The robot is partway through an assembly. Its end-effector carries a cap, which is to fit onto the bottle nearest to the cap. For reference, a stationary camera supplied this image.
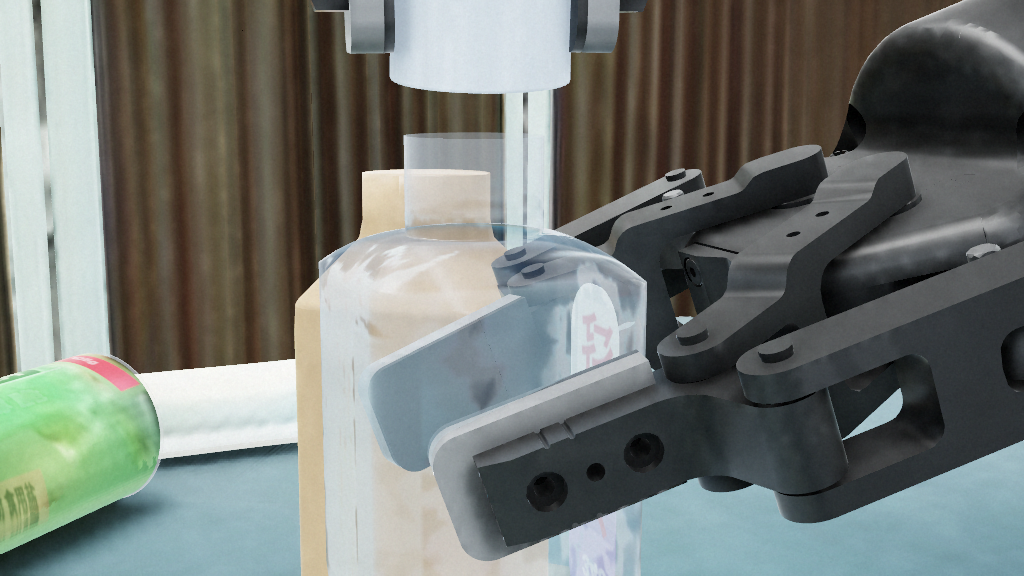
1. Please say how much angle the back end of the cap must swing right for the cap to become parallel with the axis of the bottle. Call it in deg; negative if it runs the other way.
-1

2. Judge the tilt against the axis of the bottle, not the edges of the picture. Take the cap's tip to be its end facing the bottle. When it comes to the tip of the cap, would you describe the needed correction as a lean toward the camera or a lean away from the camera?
Toward

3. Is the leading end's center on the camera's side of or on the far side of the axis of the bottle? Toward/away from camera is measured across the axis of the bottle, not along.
camera's side

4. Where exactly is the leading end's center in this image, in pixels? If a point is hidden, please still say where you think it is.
(480, 79)

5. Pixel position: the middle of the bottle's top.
(473, 230)

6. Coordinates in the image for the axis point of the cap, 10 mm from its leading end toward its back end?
(480, 17)

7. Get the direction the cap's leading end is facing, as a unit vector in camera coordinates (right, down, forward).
[-0.02, 0.95, 0.31]

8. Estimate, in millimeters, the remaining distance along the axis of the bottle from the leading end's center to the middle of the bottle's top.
26 mm

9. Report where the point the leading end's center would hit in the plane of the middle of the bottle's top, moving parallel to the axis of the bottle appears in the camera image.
(480, 236)

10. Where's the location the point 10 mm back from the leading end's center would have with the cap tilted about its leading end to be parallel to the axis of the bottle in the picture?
(479, 17)
